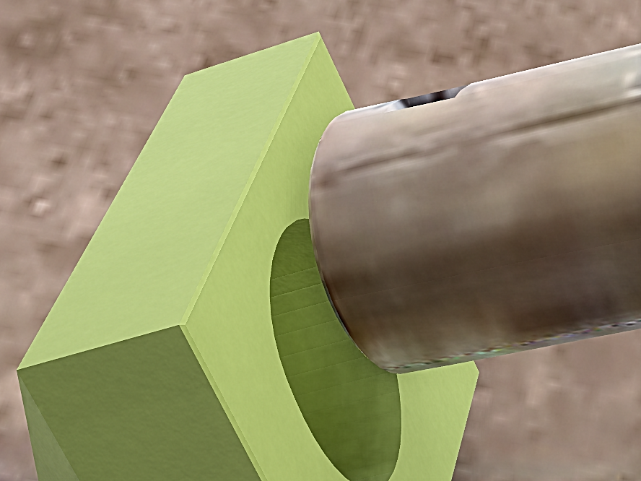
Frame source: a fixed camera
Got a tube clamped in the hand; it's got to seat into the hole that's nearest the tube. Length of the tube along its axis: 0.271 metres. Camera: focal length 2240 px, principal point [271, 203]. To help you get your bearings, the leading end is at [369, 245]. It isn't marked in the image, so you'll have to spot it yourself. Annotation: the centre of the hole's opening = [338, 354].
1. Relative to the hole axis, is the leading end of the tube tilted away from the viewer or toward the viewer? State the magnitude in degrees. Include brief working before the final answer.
If it were straight, the tube would be seen about 69° from end-on
It's seen about 65° from end-on
Its back end leans 69 - 65 = 4° toward the viewer, so its leading end points away from the viewer
Answer: 4 deg away
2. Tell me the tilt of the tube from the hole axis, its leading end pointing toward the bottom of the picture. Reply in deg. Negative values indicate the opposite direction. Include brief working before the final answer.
Leading end at [369, 245]
50 mm back along its center line: [565, 206]
If it were straight, that would be at [566, 189]
The difference has a component of 16.2 px toward the bottom of the picture
At about 4.39 px/mm, that's 16.2 / 4.39 = 3.7 mm
Its back end leans asin(3.7 / 50) = 4° that way, so its leading end points toward the top of the picture
Answer: -4
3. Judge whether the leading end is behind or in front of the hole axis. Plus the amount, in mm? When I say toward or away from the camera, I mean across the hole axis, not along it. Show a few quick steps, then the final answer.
Leading end at [369, 245], hole at [338, 354]
Gap along the axis ≈ 6.7 mm
Pushed straight in, it lands at [344, 252]
Its miss has a component of 32.6 px away from the viewer
Scale that way ≈ 1.59 px/mm
Offset = 32.6 / 1.59 = 20.5 mm
Answer: 20.5 mm behind
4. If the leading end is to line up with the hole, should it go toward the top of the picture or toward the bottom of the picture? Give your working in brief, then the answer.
Leading end at [369, 245], hole at [338, 354]
Gap along the axis ≈ 6.7 mm
Pushed straight in, it lands at [344, 252]
Its miss has a component of 97.4 px toward the top of the picture
Scale that way ≈ 4.28 px/mm
Offset = 97.4 / 4.28 = 22.8 mm
Answer: Down
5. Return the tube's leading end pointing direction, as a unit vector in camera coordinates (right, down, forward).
[-0.87, 0.19, 0.46]
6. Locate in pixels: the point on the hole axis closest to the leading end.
[364, 347]
